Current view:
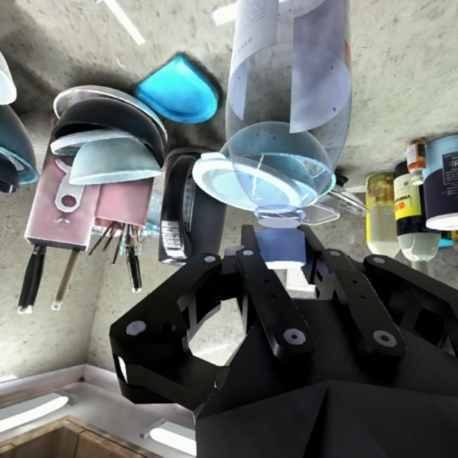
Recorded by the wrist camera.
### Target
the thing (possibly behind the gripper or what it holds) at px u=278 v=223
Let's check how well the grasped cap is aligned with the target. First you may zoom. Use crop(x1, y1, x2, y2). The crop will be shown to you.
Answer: crop(230, 190, 330, 290)
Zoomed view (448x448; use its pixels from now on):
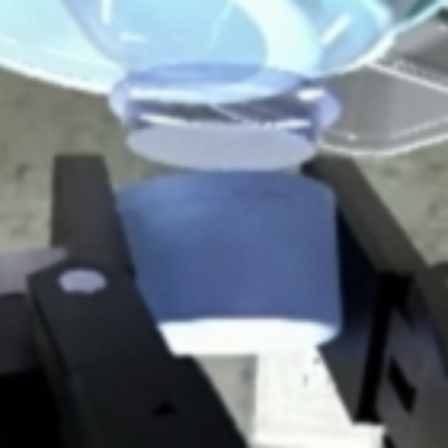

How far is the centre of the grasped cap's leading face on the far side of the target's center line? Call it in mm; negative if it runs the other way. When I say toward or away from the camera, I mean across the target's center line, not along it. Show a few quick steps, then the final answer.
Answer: Leading end at (218, 201), target at (219, 148)
Gap along the axis ≈ 6.4 mm
Pushed straight on, it lands at (221, 155)
Its miss has a component of 6.9 px to the far side
Scale that way ≈ 1.93 px/mm
Offset = 6.9 / 1.93 = 3.6 mm
So: 3.6

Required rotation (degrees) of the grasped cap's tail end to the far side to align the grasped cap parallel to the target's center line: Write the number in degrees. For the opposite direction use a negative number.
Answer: 3

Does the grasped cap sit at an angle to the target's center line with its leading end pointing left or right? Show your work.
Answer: Leading end at (218, 201)
10 mm back along its center line: (222, 274)
If it were straight, that would be at (214, 274)
The difference has a component of 8.1 px right
At about 7.64 px/mm, that's 8.1 / 7.64 = 1.1 mm
Its tail end leans asin(1.1 / 10) = 6° that way, so its leading end points left
So: left

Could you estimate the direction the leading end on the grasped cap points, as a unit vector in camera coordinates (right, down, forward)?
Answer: [0.00, -0.96, 0.29]
